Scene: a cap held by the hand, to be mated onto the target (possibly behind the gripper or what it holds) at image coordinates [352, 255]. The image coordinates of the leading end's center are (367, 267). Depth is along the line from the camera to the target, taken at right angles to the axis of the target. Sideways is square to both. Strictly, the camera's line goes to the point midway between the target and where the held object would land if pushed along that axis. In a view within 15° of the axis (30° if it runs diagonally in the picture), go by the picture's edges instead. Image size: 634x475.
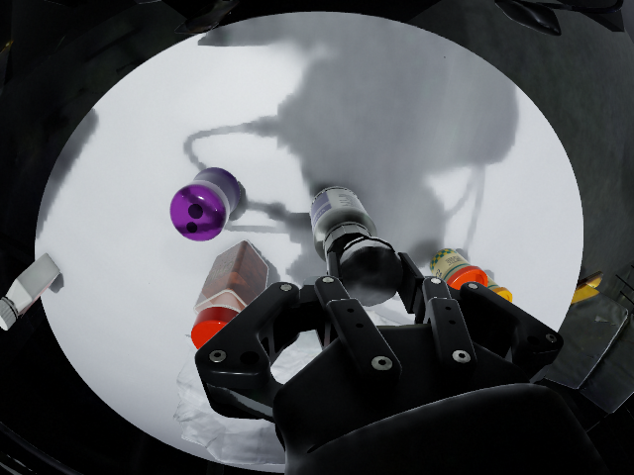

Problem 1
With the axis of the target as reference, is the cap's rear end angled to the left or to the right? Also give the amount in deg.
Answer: 0°
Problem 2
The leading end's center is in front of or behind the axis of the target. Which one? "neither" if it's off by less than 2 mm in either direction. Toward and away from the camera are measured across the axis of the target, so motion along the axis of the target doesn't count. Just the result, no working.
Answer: behind
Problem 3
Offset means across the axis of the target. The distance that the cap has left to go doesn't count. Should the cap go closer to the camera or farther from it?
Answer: Closer
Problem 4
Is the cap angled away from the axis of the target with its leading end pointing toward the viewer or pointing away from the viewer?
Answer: away
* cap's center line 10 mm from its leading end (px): (370, 274)
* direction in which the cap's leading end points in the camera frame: [0.00, -0.29, 0.96]
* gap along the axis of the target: 13.1 mm
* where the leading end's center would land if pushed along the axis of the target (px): (362, 256)
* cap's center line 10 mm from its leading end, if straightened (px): (371, 276)
